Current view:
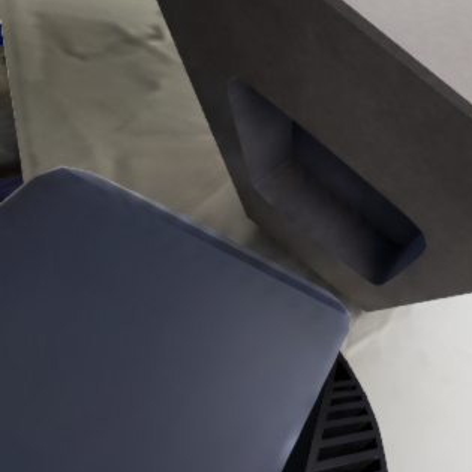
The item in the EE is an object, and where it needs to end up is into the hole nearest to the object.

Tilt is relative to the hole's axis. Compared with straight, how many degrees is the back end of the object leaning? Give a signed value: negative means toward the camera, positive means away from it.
+7.8°

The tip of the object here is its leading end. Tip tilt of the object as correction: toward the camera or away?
As correction, the tip should be tilted 7.8° away from the camera.

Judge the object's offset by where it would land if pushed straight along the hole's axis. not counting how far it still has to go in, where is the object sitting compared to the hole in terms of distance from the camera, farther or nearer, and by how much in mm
farther, 4.0 mm

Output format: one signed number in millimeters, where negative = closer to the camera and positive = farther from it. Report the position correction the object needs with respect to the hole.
-4.0

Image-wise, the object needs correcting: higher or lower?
Lower

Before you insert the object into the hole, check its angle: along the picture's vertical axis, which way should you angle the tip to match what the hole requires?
Down

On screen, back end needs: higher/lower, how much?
Higher, 12.0°

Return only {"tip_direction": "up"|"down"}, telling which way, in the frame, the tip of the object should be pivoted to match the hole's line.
{"tip_direction": "down"}
